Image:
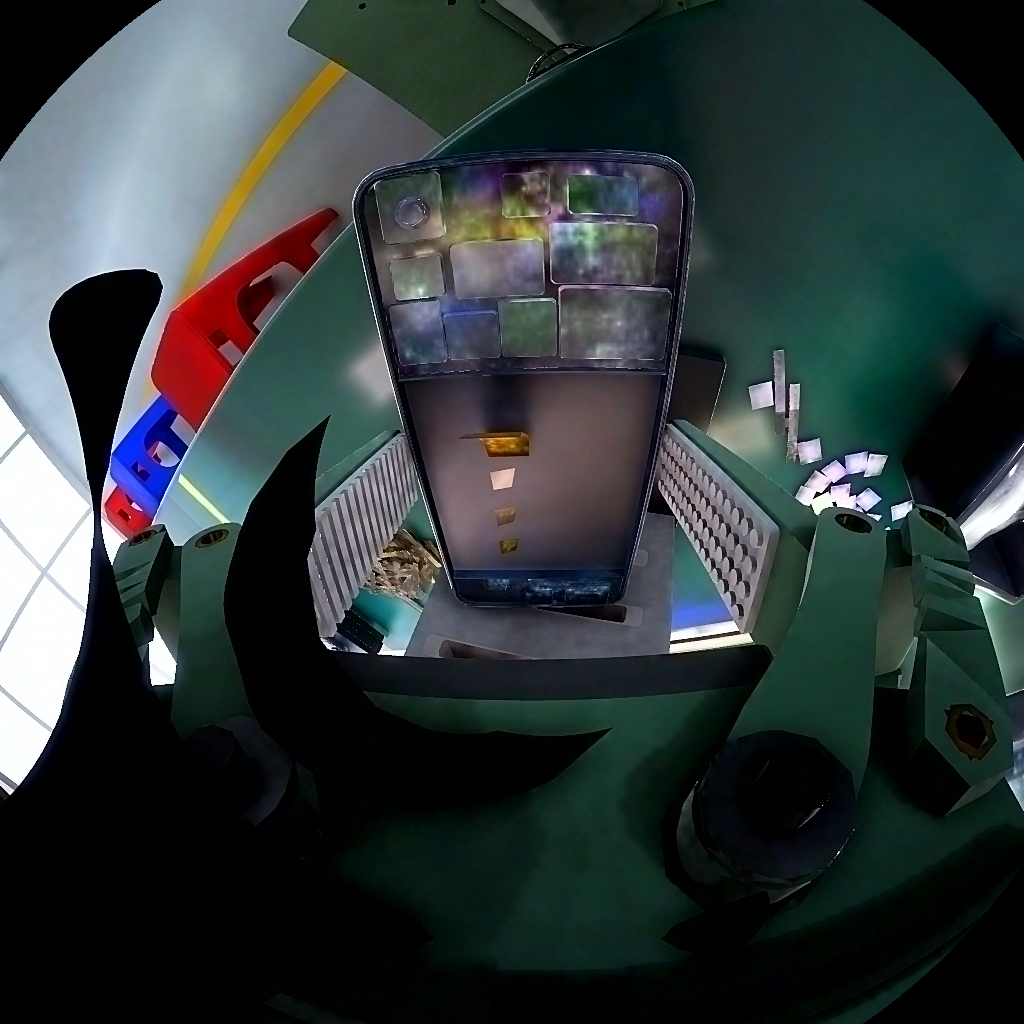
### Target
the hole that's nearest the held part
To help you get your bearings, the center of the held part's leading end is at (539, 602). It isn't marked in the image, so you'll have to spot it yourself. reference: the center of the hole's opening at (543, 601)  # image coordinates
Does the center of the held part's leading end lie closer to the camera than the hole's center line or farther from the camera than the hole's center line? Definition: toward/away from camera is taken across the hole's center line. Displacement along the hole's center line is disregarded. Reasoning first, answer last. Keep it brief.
Leading end at (539, 602), hole at (543, 601)
Gap along the axis ≈ 1.7 mm
Pushed straight in, it lands at (539, 604)
Its miss has a component of 2.9 px closer to the camera
Scale that way ≈ 1.87 px/mm
Offset = 2.9 / 1.87 = 1.6 mm
So: closer
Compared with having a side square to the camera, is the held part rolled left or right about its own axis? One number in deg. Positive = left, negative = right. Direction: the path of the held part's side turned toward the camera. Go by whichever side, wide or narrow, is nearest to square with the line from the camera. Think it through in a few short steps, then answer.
Across its leading end, its midline runs from (466, 601) to (612, 600)
Square to the camera, that would run from (466, 603) to (612, 599)
So it's rolled about 2° left
So: 2
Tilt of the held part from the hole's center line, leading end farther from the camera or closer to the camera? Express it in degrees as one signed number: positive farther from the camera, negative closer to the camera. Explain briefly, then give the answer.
If it were straight, the held part would be seen about 31° from end-on
It's seen about 31° from end-on
Its tail end leans 31 - 31 = 0°
So: 0
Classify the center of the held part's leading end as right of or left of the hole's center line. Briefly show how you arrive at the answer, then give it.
Leading end at (539, 602), hole at (543, 601)
Gap along the axis ≈ 1.7 mm
Pushed straight in, it lands at (539, 604)
Its miss has a component of 3.7 px left
Scale that way ≈ 2.19 px/mm
Offset = 3.7 / 2.19 = 1.7 mm
So: left
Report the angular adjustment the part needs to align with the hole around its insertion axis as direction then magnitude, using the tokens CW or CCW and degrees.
CW 12
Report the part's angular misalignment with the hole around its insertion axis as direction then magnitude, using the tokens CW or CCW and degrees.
CCW 12
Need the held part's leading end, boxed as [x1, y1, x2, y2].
[466, 594, 613, 608]
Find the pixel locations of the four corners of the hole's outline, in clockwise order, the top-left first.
(466, 578), (627, 606), (625, 623), (461, 593)
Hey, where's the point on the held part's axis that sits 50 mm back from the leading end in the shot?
(537, 530)
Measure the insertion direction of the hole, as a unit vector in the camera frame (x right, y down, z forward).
[0.07, 0.68, 0.73]
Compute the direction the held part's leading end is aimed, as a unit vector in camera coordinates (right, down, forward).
[0.07, 0.68, 0.73]
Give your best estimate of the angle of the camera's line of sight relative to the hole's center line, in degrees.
31°
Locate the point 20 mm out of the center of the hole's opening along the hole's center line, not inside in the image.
(542, 576)
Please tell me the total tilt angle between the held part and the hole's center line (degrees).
0°
